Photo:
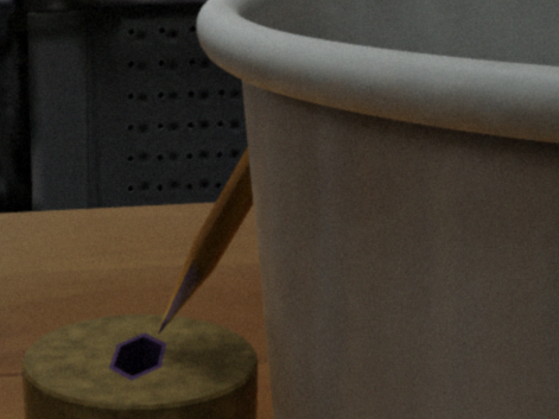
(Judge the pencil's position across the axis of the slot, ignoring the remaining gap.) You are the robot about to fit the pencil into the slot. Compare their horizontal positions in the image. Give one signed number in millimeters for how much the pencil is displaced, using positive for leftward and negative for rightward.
-3.0 mm
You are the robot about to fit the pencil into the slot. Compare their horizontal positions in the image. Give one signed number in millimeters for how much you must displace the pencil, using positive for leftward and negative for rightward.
+3.0 mm
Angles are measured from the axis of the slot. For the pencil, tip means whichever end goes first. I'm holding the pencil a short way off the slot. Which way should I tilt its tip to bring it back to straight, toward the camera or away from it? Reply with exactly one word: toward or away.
toward
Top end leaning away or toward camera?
toward
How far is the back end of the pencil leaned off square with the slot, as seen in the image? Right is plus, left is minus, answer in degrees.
25°
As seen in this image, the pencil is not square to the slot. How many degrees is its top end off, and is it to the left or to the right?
25 degrees, to the right
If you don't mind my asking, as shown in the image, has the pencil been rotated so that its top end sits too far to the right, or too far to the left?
Its top end sits 25° too far to the right.
